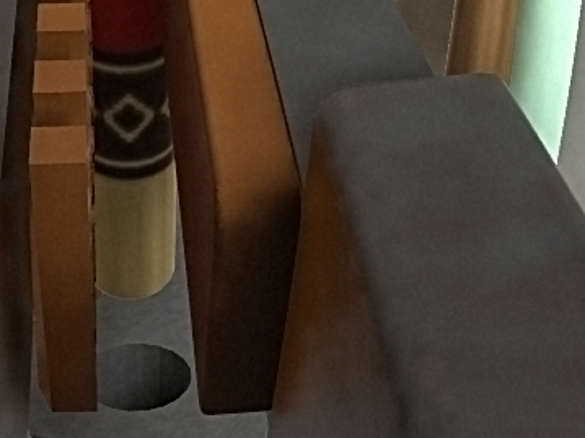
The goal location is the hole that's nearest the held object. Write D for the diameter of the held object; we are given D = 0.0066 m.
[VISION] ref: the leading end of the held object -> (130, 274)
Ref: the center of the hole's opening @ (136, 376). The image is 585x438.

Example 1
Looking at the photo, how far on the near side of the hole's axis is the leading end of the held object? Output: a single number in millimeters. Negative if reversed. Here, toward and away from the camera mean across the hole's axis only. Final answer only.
-3.2
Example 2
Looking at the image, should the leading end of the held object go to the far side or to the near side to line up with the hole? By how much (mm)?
3.2 mm to the near side
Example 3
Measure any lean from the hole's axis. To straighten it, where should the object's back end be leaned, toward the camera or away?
It should be leaned away from the camera.
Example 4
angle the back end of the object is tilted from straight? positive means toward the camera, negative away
+11°
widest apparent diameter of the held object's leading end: 88 px
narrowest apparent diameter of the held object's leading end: 60 px
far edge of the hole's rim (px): (135, 343)
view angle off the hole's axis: 50°
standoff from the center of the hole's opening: 7.8 mm
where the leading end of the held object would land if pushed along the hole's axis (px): (131, 351)
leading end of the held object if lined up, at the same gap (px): (135, 298)
